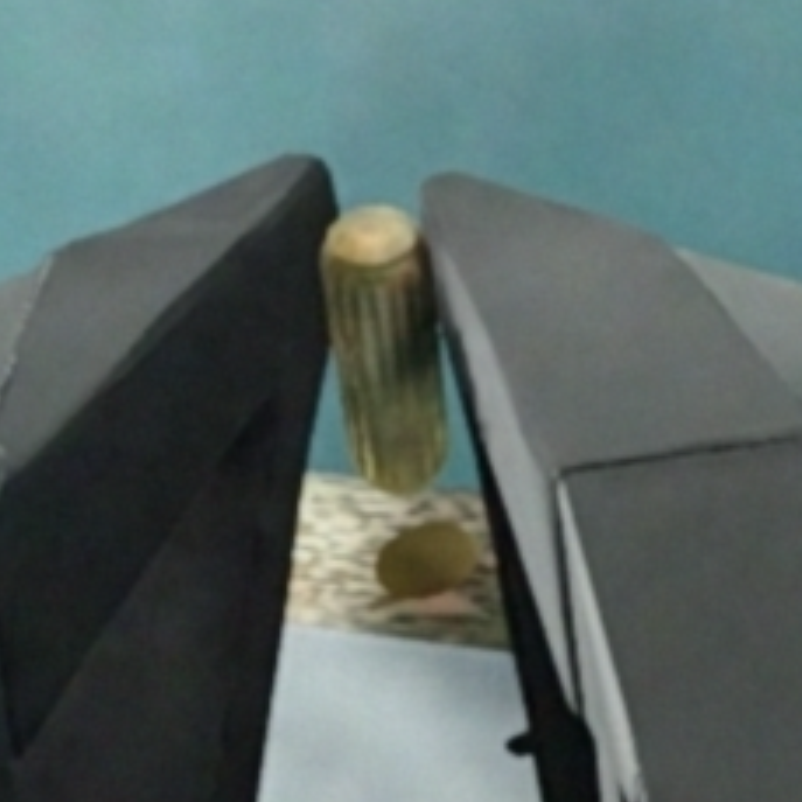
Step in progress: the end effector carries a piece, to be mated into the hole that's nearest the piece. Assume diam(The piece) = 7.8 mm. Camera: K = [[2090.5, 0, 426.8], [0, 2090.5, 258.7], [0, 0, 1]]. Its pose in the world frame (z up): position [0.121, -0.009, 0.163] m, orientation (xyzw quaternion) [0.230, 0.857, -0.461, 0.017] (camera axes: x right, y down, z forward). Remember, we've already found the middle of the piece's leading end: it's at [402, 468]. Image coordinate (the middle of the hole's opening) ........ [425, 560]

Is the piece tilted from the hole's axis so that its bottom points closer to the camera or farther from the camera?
Farther

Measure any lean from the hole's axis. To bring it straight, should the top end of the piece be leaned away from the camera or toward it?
Lean it 9 degrees away from the camera.
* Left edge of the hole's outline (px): [374, 578]
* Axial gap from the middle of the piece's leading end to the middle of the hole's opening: 3.9 mm

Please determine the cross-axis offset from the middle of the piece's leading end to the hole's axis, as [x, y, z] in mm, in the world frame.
[1.7, 6.3, 0.0]

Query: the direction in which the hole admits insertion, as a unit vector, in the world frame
[0.00, 0.00, -1.00]

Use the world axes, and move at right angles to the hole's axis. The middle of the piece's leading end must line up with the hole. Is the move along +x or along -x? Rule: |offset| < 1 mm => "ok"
+x
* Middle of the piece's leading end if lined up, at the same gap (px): [413, 524]
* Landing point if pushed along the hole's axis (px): [414, 504]
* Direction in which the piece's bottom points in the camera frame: [0.08, 0.72, 0.68]
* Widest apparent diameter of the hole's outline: 107 px
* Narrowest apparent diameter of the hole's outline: 73 px

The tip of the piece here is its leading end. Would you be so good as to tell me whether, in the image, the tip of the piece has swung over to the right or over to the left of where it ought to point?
It has swung 8° over to the left.

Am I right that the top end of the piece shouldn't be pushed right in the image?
Yes

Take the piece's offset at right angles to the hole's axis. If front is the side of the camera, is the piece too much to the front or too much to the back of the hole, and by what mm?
Too much to the back, 6.5 mm.

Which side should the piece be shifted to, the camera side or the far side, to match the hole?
The camera side, 6.5 mm.
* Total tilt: 12 deg
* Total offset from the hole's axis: 6.5 mm
